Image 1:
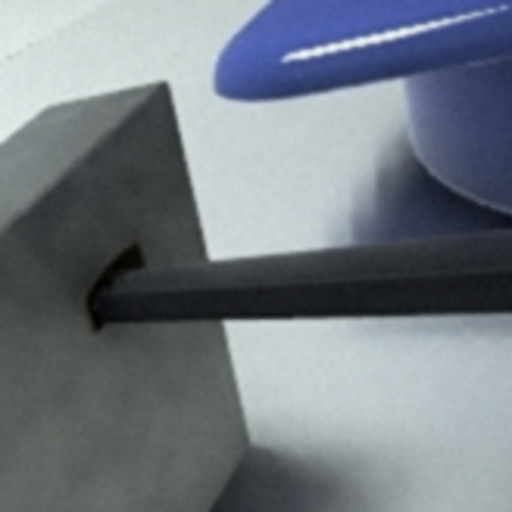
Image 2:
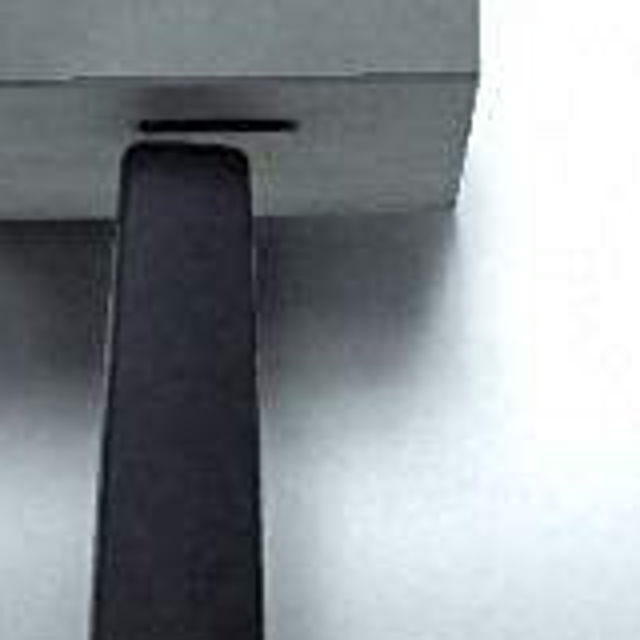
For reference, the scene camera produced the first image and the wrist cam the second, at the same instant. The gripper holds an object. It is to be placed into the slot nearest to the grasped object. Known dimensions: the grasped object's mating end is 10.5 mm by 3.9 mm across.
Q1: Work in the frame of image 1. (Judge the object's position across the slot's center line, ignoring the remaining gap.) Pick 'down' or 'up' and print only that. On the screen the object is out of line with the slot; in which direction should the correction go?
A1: up
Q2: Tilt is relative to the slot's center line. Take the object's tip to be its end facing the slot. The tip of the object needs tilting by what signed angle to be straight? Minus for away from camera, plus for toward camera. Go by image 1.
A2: +2°
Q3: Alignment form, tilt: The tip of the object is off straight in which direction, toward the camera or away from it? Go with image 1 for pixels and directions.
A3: The tip is off straight by 2° away from the camera.
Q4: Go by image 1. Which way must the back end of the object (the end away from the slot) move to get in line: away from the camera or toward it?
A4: Away from the camera
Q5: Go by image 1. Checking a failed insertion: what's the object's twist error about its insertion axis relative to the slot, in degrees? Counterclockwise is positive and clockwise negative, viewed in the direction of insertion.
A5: -16°
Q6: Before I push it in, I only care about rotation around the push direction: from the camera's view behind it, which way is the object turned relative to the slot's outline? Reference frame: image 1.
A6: Clockwise
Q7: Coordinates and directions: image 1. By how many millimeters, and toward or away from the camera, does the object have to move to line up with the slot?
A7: 2.0 mm away from the camera.
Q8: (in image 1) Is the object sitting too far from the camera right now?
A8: No
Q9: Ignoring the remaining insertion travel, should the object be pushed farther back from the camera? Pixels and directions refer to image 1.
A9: Yes.
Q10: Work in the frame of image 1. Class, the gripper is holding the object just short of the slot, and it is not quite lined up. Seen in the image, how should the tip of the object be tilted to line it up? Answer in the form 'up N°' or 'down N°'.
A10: up 4°
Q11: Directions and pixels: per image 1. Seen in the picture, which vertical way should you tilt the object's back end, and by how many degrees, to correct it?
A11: Down, 4°
